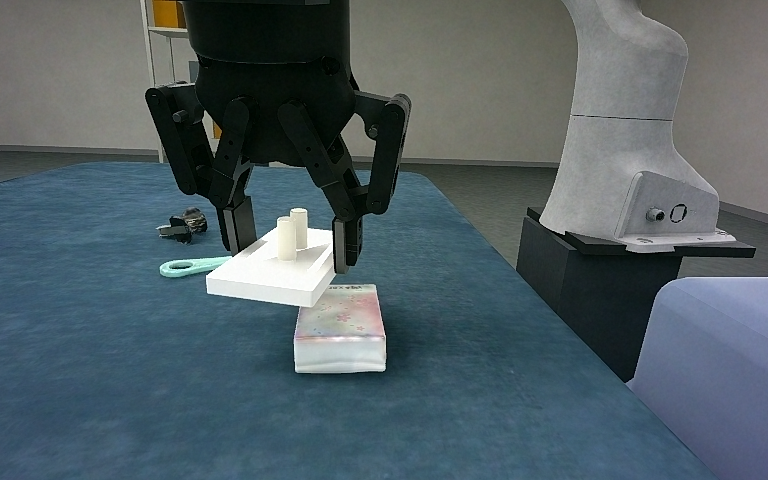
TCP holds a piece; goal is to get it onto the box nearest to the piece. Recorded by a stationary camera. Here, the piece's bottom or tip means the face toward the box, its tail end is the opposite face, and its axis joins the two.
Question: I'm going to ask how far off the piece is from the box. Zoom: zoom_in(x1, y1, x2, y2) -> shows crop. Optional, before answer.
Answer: zoom_in(160, 120, 490, 450)
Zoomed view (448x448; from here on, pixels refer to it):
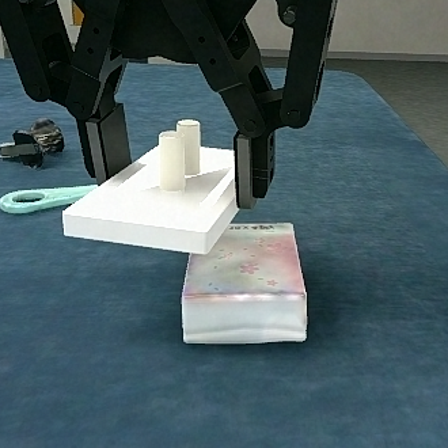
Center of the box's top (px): (243, 253)
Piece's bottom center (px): (180, 198)
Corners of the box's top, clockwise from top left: (193, 221), (292, 221), (307, 294), (179, 296)
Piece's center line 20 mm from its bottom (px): (180, 158)
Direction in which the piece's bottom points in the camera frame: [-0.06, 0.95, 0.32]
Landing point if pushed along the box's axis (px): (181, 246)
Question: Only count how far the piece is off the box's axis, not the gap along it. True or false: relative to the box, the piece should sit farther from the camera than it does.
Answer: False
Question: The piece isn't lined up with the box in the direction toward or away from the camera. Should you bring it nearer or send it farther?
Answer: Nearer
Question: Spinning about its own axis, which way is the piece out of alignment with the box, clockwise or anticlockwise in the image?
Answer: It's out clockwise.
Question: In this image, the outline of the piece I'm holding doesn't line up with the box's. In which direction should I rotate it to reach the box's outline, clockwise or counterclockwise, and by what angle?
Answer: Counterclockwise, 16°.
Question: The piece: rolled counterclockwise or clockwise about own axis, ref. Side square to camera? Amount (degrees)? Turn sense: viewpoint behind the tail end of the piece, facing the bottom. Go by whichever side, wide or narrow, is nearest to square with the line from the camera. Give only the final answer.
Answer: 21° clockwise
